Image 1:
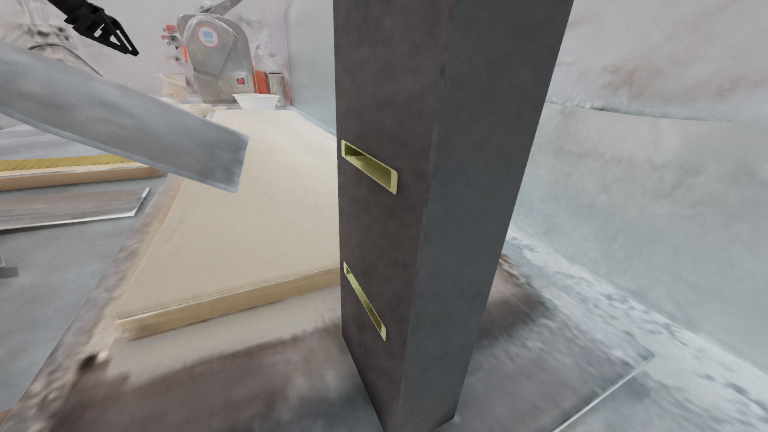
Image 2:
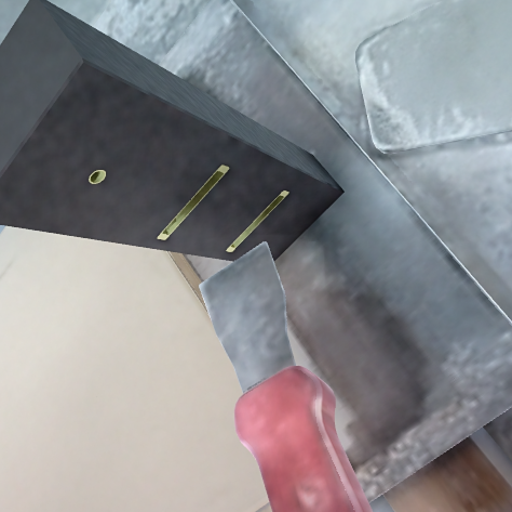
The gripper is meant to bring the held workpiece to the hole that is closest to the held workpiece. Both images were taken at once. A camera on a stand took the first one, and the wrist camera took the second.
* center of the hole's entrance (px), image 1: [363, 162]
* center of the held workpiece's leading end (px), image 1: [245, 160]
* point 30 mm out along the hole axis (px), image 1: [247, 171]
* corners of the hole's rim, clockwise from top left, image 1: [344, 142], [391, 170], [390, 189], [344, 156]
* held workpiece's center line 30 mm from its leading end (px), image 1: [62, 92]
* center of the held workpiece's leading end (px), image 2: [231, 263]
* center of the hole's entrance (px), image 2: [192, 203]
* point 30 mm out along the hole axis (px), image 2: [236, 263]
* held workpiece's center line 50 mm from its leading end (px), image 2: [269, 371]
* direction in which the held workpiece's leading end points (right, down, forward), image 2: [-0.25, -0.68, 0.69]
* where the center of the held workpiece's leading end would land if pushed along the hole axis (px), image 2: [187, 203]
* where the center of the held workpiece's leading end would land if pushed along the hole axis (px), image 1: [363, 152]

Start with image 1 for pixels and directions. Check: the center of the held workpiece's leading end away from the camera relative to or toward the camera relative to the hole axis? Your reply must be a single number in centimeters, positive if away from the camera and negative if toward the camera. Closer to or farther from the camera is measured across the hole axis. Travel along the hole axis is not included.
0.0

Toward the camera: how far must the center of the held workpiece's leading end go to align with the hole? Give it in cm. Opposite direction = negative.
0.0

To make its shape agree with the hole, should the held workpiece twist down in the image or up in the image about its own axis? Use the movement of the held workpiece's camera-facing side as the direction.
up

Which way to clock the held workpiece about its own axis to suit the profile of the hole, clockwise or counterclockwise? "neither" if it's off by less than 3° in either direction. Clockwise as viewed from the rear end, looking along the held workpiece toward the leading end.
counterclockwise

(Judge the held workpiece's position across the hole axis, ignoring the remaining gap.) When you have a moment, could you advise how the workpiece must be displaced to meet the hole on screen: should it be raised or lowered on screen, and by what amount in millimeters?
Lowered, 3 mm

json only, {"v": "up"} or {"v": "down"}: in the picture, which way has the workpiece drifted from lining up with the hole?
{"v": "up"}

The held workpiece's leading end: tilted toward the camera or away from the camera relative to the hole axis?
away

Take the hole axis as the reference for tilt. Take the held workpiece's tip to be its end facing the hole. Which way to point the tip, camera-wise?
Toward the camera.

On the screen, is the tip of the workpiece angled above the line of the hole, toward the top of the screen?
No

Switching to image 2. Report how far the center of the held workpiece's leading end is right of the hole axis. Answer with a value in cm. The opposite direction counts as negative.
-0.1

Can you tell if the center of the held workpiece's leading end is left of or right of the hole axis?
left

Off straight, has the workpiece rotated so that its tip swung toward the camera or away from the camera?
Away from the camera

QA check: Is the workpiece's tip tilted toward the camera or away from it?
The tip is tilted 25.0° away from the camera.
